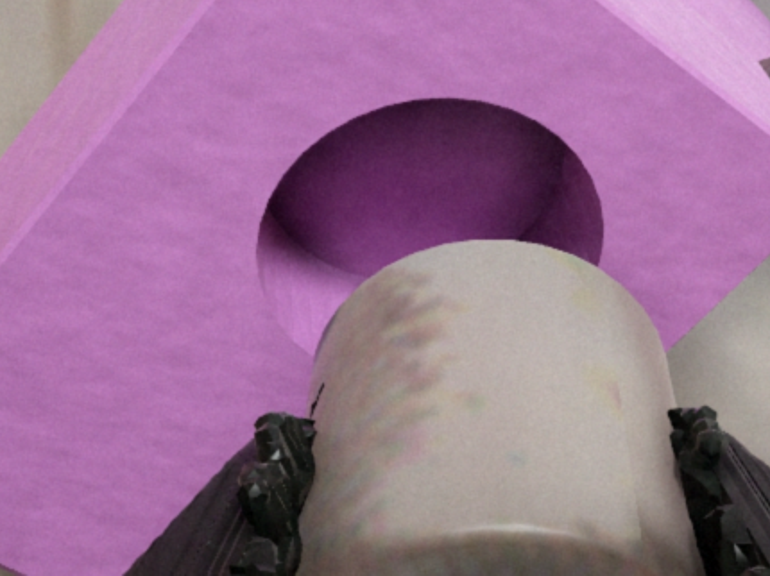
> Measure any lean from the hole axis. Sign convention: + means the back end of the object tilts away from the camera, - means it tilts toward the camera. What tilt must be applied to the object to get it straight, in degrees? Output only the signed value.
+2

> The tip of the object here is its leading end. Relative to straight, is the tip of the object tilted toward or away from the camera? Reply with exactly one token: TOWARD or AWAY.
AWAY

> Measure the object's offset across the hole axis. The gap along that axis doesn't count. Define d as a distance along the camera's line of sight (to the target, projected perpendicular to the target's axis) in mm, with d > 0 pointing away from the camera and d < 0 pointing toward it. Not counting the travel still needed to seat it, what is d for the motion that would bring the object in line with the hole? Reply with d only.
1

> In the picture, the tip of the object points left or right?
right

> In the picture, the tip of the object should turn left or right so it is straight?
left

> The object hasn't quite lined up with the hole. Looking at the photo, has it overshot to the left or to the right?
It has overshot to the right.
